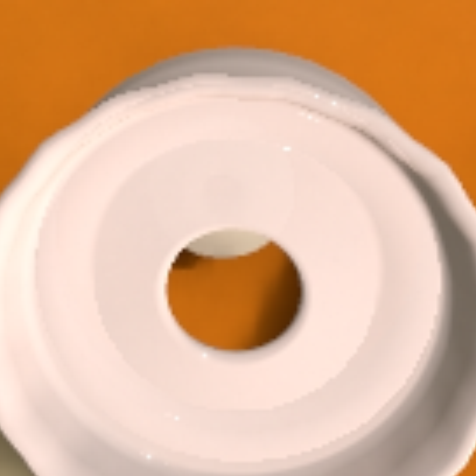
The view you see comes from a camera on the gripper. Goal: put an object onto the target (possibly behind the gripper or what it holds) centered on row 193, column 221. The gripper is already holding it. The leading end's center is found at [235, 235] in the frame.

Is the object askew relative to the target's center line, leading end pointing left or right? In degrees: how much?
right, 1°
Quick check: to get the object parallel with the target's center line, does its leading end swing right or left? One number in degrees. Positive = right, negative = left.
-1
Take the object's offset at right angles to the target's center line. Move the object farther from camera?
No
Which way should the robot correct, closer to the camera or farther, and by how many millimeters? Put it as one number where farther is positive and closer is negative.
-1.9 mm
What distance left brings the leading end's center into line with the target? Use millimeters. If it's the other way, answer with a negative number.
1.6
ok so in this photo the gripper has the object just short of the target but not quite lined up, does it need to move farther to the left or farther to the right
farther to the left
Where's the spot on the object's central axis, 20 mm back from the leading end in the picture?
[231, 321]
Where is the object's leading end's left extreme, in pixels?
[45, 228]
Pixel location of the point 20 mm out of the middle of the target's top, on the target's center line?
[218, 264]
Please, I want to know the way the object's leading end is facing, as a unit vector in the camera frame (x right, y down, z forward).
[0.11, -0.27, 0.96]
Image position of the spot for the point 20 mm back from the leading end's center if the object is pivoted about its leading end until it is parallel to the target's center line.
[235, 319]
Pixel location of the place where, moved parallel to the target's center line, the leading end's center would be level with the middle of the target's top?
[235, 209]
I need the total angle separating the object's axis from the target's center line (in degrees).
1°
